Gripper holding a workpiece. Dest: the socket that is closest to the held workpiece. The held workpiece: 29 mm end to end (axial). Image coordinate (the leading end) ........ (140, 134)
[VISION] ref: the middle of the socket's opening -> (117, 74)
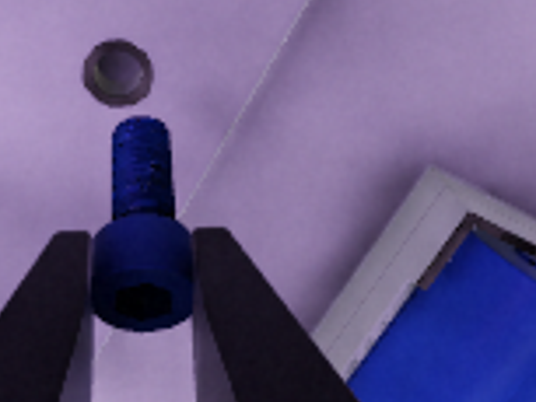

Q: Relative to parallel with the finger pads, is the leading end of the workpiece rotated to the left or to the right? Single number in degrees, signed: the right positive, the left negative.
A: 1
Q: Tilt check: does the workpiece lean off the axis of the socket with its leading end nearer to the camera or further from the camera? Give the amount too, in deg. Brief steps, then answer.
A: Leading end at (140, 134)
20 mm back along its center line: (141, 244)
If it were straight, that would be at (142, 196)
The difference has a component of 53.8 px further from the camera
At about 7.43 px/mm, that's 53.8 / 7.43 = 7.2 mm
Its back end leans asin(7.2 / 20) = 21° that way, so its leading end points nearer to the camera
Final answer: 21° nearer
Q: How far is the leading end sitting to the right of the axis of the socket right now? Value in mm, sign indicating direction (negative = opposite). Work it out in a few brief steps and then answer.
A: Leading end at (140, 134), socket at (117, 74)
Gap along the axis ≈ 30.4 mm
Pushed straight in, it lands at (139, 73)
Its miss has a component of 21.8 px to the right
Scale that way ≈ 5.56 px/mm
Offset = 21.8 / 5.56 = 3.9 mm
Final answer: 3.9
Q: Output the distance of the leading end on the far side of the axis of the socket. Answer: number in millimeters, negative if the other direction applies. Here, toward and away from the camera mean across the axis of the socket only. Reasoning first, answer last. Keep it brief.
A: Leading end at (140, 134), socket at (117, 74)
Gap along the axis ≈ 30.4 mm
Pushed straight in, it lands at (139, 73)
Its miss has a component of 1.8 px nearer to the camera
Scale that way ≈ 5.32 px/mm
Offset = 1.8 / 5.32 = 0.3 mm
Final answer: -0.3
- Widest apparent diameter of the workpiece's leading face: 58 px
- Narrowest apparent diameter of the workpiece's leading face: 43 px
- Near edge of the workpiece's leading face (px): (142, 112)
